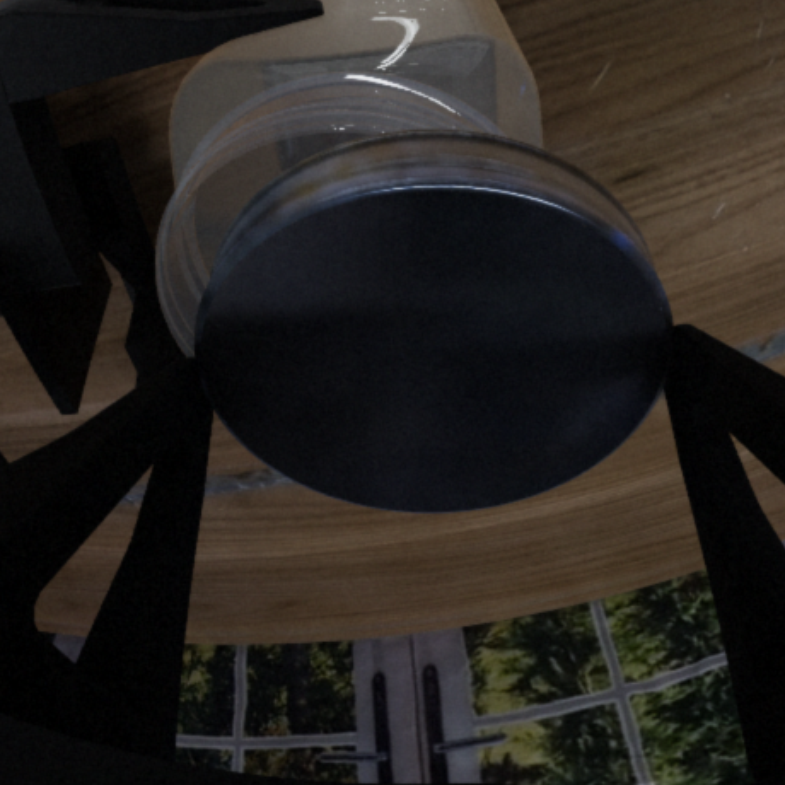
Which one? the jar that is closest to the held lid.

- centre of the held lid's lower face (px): (433, 333)
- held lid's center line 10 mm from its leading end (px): (434, 371)
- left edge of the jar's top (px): (156, 299)
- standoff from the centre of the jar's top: 3 mm
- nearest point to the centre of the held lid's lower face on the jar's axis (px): (350, 322)
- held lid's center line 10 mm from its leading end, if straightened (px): (435, 370)
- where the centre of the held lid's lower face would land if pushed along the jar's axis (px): (433, 323)
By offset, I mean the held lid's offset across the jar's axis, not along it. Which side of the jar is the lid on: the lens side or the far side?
the far side
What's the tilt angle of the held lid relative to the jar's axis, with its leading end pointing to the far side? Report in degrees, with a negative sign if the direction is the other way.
-1
